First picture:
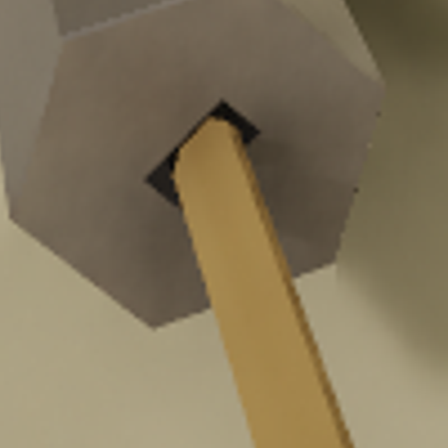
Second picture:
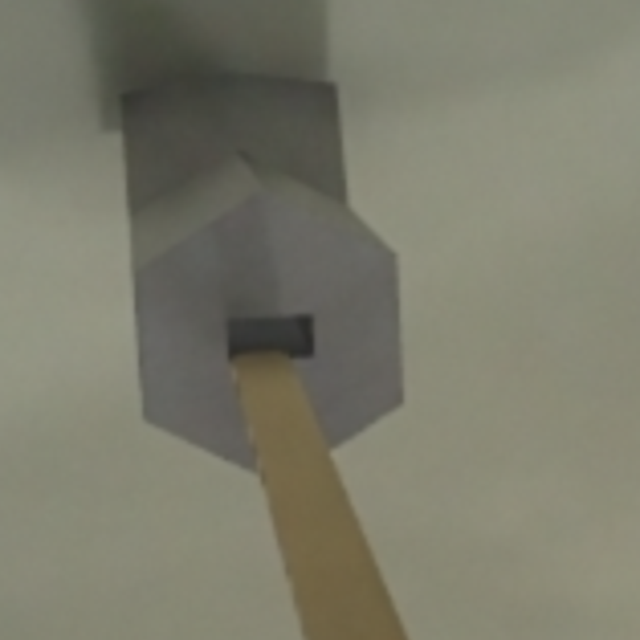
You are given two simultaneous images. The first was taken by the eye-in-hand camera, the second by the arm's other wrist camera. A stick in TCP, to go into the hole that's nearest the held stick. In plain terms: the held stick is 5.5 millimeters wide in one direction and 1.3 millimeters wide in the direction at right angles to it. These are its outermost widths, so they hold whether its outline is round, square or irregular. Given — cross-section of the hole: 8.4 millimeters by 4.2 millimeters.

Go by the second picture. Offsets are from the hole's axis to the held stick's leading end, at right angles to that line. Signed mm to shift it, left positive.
-1.2 mm
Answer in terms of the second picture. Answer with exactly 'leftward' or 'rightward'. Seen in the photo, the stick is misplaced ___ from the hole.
leftward
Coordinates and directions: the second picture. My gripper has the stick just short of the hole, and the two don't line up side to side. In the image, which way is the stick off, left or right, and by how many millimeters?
Left, 1.2 mm
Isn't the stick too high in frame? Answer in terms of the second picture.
No
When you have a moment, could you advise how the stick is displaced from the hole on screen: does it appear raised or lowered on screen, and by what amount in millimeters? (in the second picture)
Lowered, 1.8 mm
